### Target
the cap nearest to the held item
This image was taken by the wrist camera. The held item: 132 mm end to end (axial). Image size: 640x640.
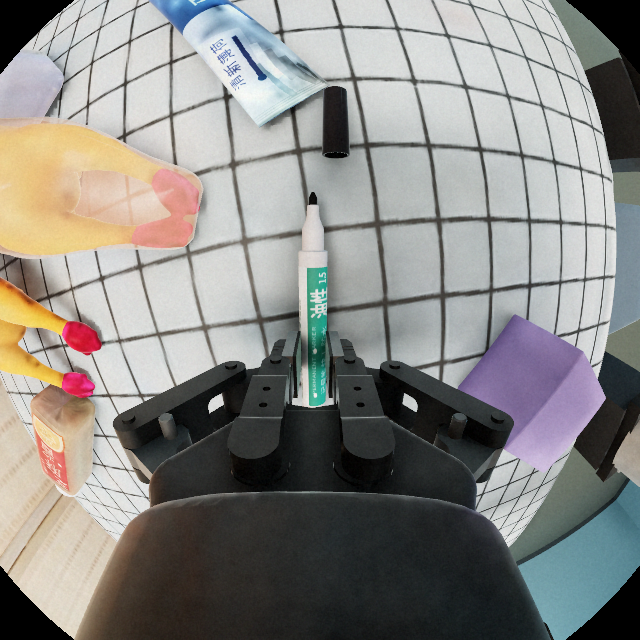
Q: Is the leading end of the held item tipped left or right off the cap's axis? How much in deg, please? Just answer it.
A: 0 degrees

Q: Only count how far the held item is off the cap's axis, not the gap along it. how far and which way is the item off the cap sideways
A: 12.2 mm left

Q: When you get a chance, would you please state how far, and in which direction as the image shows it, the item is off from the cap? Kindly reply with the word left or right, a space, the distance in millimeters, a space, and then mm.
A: left 12.2 mm

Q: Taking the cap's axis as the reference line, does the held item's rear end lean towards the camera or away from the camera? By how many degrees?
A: 1 degree towards

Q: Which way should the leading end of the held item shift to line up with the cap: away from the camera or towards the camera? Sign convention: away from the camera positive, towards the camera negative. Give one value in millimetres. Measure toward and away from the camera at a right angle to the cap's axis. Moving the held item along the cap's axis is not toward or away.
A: 3.1

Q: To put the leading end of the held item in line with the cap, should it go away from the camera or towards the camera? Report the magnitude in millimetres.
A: 3.1 mm away

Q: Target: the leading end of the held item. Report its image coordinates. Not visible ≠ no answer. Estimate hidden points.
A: (313, 192)

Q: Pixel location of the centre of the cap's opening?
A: (335, 155)

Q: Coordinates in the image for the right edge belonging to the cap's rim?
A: (347, 155)

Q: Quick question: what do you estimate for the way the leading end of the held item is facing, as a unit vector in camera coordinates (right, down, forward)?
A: [0.00, -0.96, -0.29]

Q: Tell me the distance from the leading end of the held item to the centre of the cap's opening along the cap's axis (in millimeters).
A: 21.4

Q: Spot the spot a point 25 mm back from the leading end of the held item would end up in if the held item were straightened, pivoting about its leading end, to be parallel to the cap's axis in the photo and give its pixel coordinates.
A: (313, 238)
